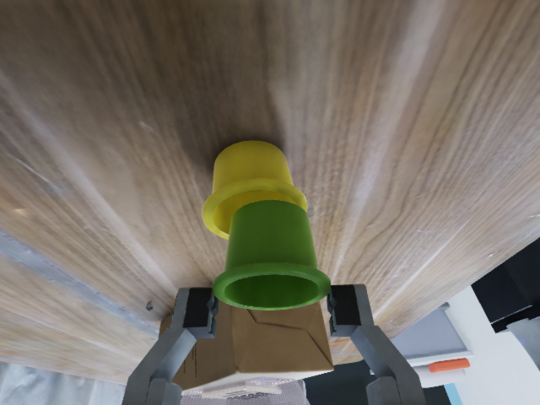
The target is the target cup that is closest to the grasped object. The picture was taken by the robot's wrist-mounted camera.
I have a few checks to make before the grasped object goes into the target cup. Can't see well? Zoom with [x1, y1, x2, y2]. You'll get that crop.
[150, 120, 340, 310]
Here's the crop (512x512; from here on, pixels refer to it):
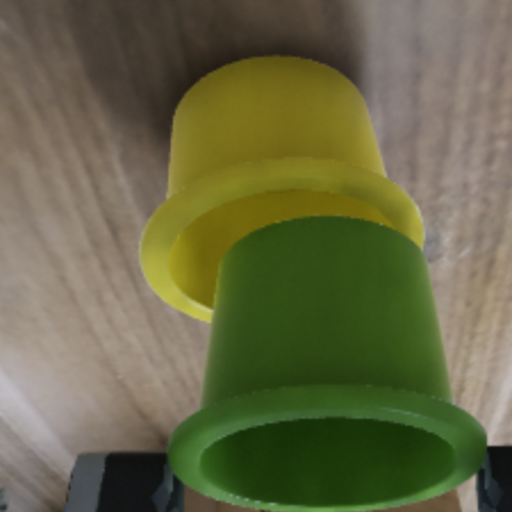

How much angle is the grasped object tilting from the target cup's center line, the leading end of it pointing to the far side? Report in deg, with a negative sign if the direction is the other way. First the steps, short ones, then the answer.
Leading end at [323, 276]
30 mm back along its center line: [327, 430]
If it were straight, that would be at [344, 429]
The difference has a component of 0.4 px to the near side
At about 2.26 px/mm, that's 0.4 / 2.26 = 0.2 mm
Its tail end leans asin(0.2 / 30) = 0° that way
Final answer: 0

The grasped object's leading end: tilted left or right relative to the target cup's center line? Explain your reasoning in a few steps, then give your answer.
Leading end at [323, 276]
30 mm back along its center line: [327, 430]
If it were straight, that would be at [344, 429]
The difference has a component of 17.0 px left
At about 6.06 px/mm, that's 17.0 / 6.06 = 2.8 mm
Its tail end leans asin(2.8 / 30) = 5° that way, so its leading end points right
Final answer: right

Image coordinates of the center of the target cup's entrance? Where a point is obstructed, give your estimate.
[285, 263]

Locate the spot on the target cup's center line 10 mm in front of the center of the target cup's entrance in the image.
[289, 308]

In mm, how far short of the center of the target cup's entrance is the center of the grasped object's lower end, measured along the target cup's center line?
5.6 mm

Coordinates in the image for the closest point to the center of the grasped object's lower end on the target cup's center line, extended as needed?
[287, 288]

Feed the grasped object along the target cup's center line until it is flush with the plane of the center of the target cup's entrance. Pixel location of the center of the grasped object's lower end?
[320, 251]
